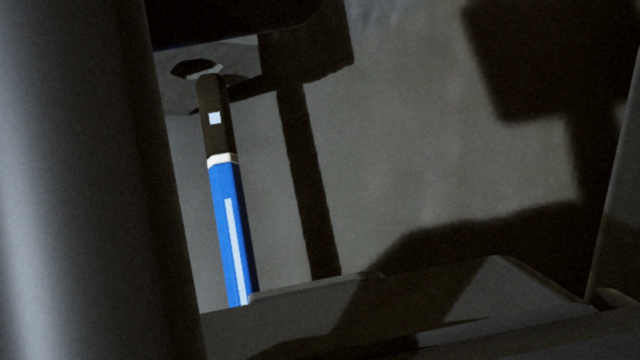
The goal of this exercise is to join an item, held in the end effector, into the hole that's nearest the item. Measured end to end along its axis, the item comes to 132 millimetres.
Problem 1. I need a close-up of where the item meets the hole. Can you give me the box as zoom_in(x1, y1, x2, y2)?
zoom_in(130, 10, 290, 170)
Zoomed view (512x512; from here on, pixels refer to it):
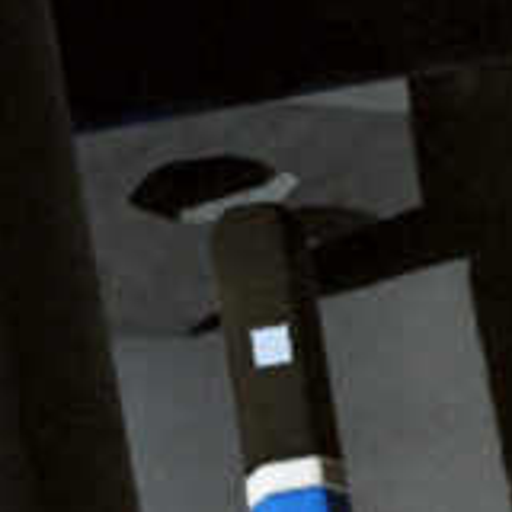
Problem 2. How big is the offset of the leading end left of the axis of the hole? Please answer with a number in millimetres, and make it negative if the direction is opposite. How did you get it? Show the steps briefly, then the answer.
Leading end at (253, 210), hole at (212, 190)
Gap along the axis ≈ 1.5 mm
Pushed straight in, it lands at (251, 193)
Its miss has a component of 37.9 px right
Scale that way ≈ 12.22 px/mm
Offset = 37.9 / 12.22 = 3.1 mm
Answer: -3.1
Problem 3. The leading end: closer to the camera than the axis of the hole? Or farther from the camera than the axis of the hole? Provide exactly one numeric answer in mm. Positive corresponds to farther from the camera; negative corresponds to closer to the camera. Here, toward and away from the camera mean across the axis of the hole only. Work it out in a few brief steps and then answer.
Leading end at (253, 210), hole at (212, 190)
Gap along the axis ≈ 1.5 mm
Pushed straight in, it lands at (251, 193)
Its miss has a component of 7.8 px farther from the camera
Scale that way ≈ 4.79 px/mm
Offset = 7.8 / 4.79 = 1.6 mm
Answer: 1.6
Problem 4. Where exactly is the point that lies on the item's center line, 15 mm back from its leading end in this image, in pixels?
(280, 379)
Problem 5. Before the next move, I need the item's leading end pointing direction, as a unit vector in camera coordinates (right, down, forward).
[-0.18, -0.95, 0.24]
